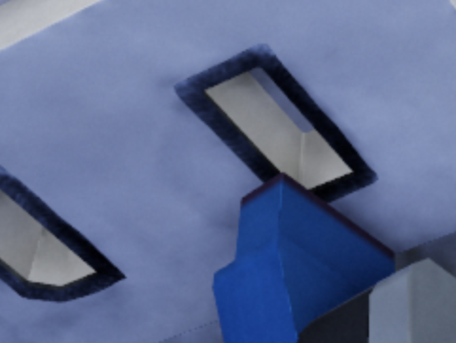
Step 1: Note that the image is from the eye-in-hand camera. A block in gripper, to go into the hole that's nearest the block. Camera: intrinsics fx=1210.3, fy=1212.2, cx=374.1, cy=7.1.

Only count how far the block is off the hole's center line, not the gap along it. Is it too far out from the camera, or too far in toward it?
Too far out from the camera, 10.1 mm.

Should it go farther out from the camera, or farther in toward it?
Farther in toward the camera, 10.1 mm.

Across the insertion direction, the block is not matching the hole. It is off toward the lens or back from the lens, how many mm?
Back from the lens, 10.1 mm.

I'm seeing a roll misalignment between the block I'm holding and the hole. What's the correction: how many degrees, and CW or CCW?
11° CW

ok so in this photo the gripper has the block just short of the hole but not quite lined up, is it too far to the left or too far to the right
too far to the right
